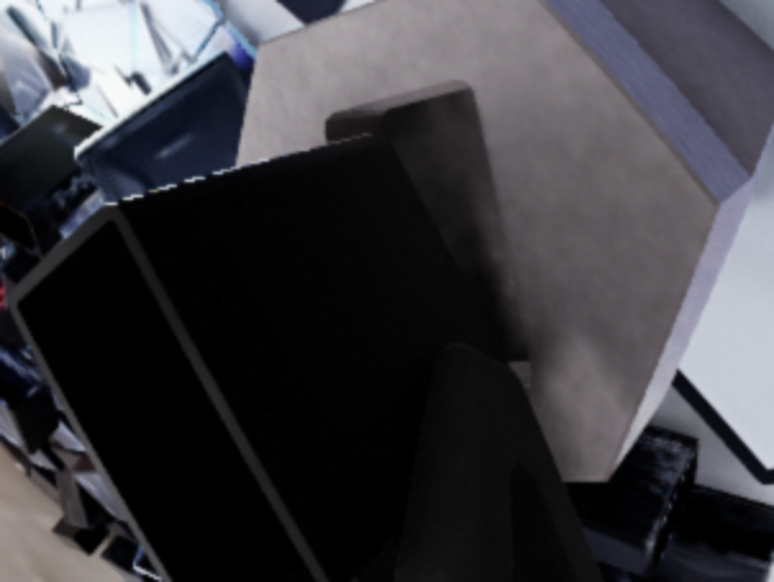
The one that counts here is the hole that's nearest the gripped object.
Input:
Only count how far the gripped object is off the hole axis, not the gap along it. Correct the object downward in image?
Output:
No
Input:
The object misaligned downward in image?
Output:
Yes
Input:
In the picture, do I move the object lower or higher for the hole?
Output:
Move it higher in the picture.
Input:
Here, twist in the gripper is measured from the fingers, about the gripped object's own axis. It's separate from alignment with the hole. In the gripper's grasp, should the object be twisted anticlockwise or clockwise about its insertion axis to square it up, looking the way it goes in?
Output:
Clockwise
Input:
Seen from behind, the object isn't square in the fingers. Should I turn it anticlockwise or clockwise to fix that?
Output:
clockwise
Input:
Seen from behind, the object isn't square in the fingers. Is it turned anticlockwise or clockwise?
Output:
anticlockwise
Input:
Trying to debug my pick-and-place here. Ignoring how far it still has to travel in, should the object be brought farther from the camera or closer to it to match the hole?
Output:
Closer
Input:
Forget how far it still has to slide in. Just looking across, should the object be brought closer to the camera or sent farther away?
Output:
closer
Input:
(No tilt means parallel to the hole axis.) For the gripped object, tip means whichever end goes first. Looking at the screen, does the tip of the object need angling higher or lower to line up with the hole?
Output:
Lower
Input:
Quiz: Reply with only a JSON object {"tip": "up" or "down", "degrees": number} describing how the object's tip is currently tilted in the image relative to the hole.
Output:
{"tip": "up", "degrees": 4}
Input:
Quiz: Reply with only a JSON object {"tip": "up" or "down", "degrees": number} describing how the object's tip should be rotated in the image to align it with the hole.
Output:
{"tip": "down", "degrees": 4}
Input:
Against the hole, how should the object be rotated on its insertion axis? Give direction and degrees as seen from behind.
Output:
Clockwise 16°
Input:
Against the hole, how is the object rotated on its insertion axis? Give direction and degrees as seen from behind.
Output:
Anticlockwise 16°
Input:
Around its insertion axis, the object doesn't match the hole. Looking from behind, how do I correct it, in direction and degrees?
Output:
Clockwise by 16°
